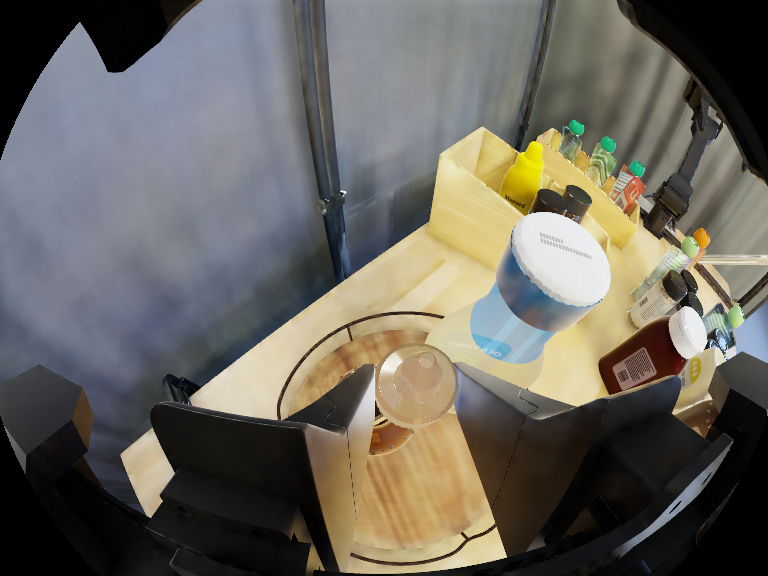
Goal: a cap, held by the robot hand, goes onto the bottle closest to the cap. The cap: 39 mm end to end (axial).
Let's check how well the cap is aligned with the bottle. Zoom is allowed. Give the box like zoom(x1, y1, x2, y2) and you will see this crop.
zoom(270, 270, 540, 540)
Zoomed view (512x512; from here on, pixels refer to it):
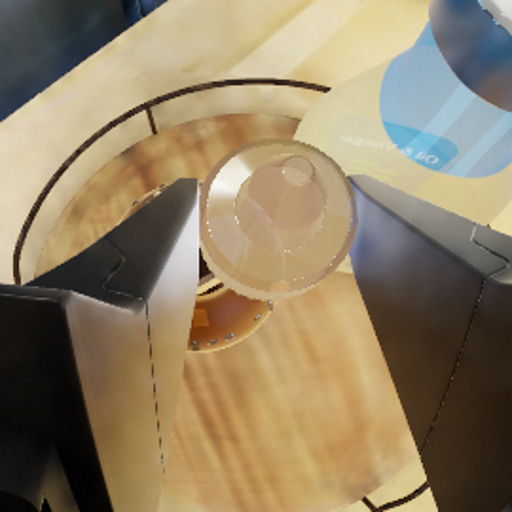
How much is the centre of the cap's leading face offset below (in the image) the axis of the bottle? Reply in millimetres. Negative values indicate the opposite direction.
1
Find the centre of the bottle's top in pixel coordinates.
(188, 232)
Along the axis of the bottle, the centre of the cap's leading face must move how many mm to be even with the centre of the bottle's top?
Hard to tell when looking along the axis: about 0 to 9 mm. A side view would settle it.
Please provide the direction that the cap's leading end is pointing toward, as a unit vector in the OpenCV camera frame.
[-0.01, 0.56, 0.83]
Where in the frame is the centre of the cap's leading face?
(270, 230)
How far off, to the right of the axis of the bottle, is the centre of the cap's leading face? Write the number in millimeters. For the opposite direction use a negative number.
17
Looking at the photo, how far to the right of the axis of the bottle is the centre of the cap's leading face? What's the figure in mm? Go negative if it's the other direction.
17
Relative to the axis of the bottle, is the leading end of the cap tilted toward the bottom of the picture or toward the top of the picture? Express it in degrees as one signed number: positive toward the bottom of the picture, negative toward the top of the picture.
0
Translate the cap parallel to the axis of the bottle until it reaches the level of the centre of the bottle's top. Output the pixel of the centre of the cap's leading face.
(268, 234)
